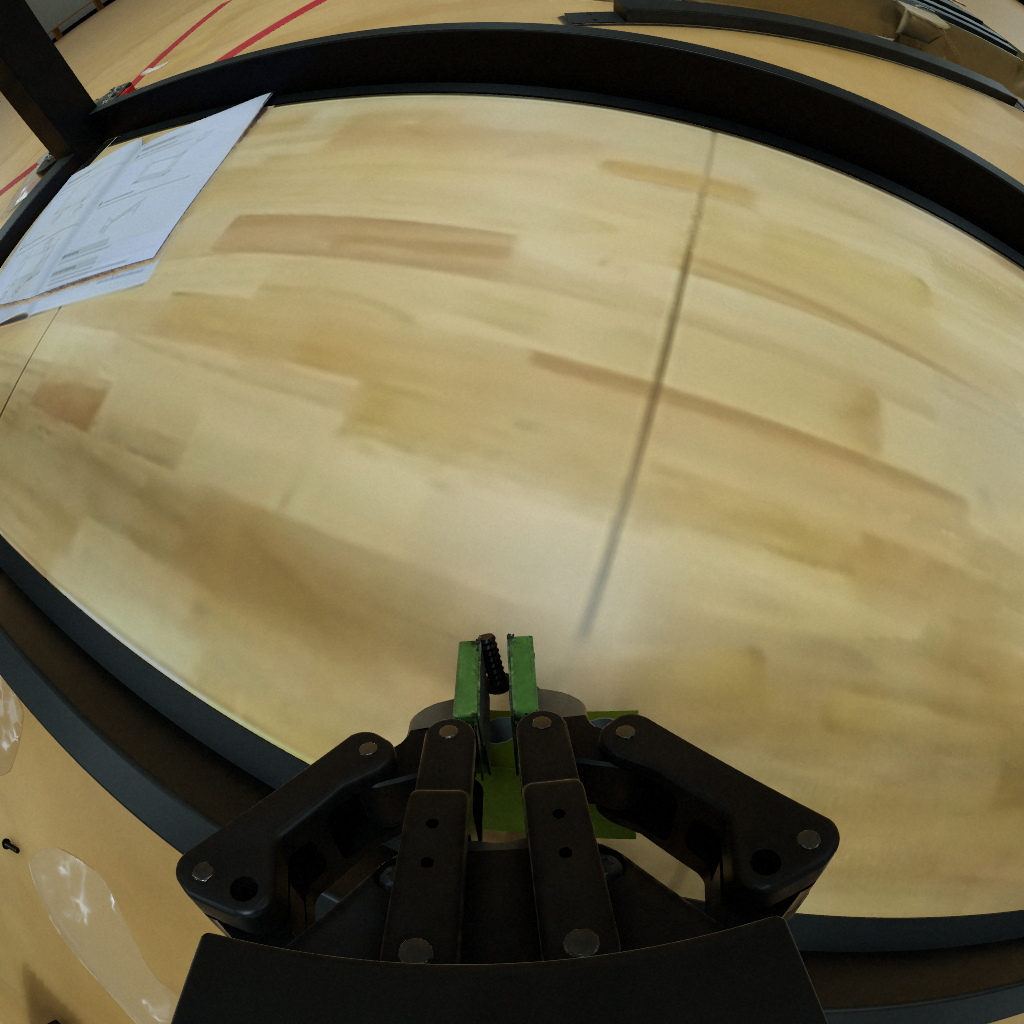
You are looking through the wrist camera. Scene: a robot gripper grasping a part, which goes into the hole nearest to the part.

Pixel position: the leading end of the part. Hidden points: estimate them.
(500, 690)
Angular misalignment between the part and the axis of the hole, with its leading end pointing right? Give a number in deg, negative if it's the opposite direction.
+0.7
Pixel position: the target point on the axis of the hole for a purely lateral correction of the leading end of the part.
(491, 702)
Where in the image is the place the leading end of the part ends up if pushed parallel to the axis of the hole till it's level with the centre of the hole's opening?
(507, 717)
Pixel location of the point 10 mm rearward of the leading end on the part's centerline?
(493, 663)
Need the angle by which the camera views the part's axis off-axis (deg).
62.4
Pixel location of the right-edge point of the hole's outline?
(518, 725)
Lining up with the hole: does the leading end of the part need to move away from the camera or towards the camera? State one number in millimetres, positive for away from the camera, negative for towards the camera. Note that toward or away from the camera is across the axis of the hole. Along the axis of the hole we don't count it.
-5.5
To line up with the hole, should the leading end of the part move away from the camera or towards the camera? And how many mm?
5.5 mm towards
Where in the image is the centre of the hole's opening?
(499, 730)
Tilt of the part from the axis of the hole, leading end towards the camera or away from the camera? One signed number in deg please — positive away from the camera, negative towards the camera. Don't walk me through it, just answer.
-6.4
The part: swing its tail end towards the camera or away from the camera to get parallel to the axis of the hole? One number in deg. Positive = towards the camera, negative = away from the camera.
+6.4
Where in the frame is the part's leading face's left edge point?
(486, 694)
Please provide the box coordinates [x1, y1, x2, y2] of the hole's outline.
[480, 717, 518, 742]
